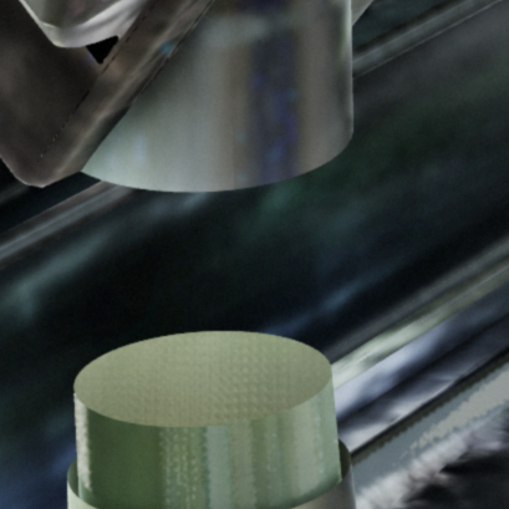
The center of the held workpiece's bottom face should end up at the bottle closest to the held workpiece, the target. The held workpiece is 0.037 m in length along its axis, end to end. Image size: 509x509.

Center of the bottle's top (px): (202, 377)
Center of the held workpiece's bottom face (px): (202, 131)
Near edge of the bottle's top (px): (205, 426)
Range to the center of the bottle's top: 44.2 cm
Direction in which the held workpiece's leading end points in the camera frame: [0.06, 0.90, 0.43]
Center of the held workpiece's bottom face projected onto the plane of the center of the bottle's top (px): (220, 392)
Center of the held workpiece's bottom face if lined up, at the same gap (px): (184, 119)
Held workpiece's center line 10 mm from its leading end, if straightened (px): (196, 38)
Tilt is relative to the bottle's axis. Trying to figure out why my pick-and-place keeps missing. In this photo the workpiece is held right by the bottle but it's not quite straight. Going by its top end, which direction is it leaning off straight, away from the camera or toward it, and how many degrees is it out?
Toward the camera, 5°
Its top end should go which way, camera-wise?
Away from the camera.
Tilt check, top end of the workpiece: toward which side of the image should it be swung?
Left
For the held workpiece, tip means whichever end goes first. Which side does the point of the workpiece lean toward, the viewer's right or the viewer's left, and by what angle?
The viewer's left, 2°
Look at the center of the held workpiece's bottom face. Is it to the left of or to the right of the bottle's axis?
Right
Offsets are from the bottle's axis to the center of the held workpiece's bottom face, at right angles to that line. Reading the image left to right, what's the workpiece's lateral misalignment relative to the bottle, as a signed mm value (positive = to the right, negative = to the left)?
+1.8 mm
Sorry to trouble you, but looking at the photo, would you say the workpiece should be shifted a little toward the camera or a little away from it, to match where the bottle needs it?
away
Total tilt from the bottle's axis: 5°
